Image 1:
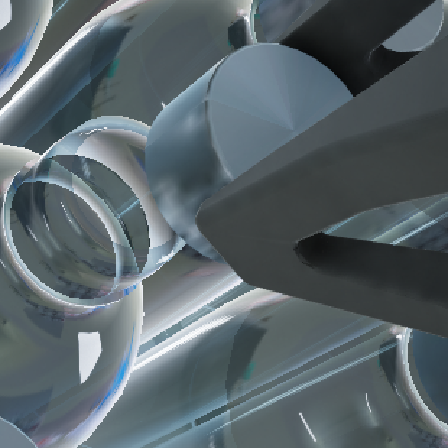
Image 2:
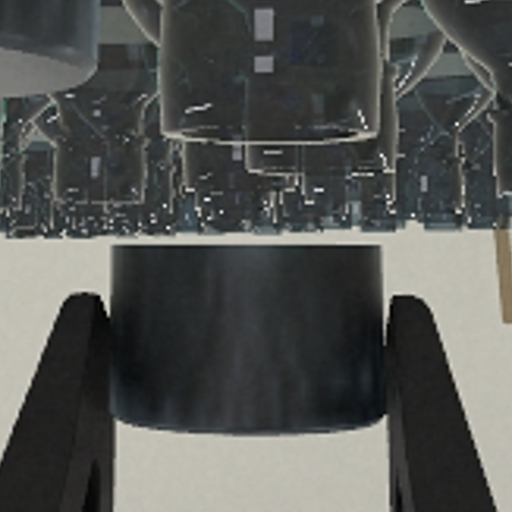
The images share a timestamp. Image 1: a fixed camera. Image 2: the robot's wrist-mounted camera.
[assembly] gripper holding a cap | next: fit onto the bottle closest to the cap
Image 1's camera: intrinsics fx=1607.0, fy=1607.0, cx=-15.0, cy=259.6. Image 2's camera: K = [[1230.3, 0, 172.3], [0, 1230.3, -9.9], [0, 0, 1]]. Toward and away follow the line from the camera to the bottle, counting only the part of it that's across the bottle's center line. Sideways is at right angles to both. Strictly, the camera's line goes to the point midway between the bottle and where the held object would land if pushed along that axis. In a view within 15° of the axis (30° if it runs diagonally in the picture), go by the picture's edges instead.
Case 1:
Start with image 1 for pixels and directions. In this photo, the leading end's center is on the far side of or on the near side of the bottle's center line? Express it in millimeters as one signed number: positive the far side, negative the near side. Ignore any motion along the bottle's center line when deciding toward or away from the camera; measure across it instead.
+6

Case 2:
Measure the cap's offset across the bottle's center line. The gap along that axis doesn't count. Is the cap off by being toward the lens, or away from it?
Away from the lens, 6 mm.

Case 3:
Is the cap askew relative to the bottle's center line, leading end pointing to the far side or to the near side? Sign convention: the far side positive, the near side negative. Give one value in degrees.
0

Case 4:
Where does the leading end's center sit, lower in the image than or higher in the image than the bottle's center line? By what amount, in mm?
Lower, 8 mm

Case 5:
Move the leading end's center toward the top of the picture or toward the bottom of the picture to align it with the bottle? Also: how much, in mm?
Up, 8 mm
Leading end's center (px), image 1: (227, 178)
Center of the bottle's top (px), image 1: (129, 188)
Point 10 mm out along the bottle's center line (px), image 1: (163, 161)
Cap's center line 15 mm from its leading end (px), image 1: (285, 136)
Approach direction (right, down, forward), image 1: [-0.42, 0.35, 0.84]
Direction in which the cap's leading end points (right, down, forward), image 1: [-0.42, 0.35, 0.84]
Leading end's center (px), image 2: (245, 245)
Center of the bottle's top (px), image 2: (269, 135)
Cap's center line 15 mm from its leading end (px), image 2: (247, 396)
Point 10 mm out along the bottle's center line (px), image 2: (270, 224)
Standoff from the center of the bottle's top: 12 mm
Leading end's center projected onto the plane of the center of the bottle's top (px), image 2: (245, 126)
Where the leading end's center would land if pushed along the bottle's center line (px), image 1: (183, 210)

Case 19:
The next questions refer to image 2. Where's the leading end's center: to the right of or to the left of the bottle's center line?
Left
